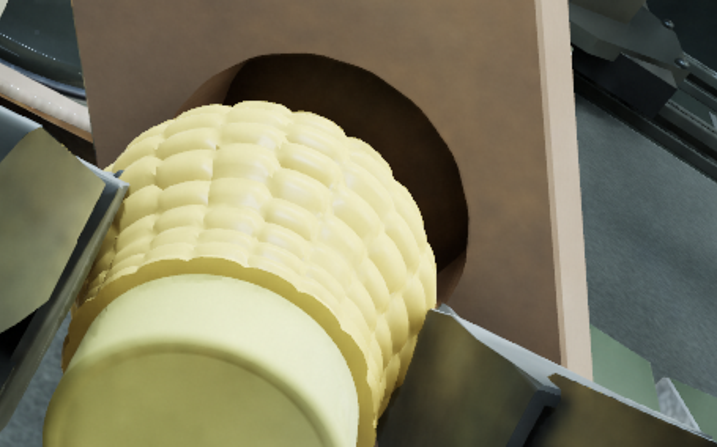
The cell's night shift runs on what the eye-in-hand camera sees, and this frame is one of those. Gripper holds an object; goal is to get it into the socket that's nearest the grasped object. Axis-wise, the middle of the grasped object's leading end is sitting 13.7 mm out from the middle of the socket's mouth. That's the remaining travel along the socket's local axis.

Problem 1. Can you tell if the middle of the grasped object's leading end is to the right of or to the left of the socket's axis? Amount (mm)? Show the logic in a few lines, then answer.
Leading end at (257, 253), socket at (302, 212)
Gap along the axis ≈ 13.7 mm
Pushed straight in, it lands at (294, 212)
Its miss has a component of 8.2 px to the left
Scale that way ≈ 7.71 px/mm
Offset = 8.2 / 7.71 = 1.1 mm
Final answer: left, 1.1 mm

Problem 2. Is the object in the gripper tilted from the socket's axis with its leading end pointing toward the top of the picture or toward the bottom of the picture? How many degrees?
up, 6 degrees

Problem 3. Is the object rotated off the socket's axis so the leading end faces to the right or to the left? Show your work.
Leading end at (257, 253)
30 mm back along its center line: (206, 423)
If it were straight, that would be at (143, 383)
The difference has a component of 61.3 px to the right
At about 10.71 px/mm, that's 61.3 / 10.71 = 5.7 mm
Its tail end leans asin(5.7 / 30) = 11° that way, so its leading end points to the left
Final answer: left
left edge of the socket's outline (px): (153, 191)
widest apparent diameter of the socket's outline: 330 px
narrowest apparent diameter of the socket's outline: 292 px
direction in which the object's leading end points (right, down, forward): [0.19, -0.33, 0.93]
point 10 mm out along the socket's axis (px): (277, 242)
